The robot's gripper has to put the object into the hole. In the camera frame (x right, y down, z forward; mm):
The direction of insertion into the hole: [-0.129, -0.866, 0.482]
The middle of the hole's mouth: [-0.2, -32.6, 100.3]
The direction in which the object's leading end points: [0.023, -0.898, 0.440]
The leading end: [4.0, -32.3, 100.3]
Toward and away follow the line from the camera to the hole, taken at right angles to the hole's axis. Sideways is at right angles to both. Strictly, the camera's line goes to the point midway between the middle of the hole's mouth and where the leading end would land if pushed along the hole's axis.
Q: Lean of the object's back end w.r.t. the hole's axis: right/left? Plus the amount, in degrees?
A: 9° left
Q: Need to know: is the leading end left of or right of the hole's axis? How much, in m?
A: 0.0040 m right
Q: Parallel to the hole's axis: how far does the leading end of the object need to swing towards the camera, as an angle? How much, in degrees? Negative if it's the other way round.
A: -2
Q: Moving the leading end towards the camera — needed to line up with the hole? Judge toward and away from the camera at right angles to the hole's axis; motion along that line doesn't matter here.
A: yes
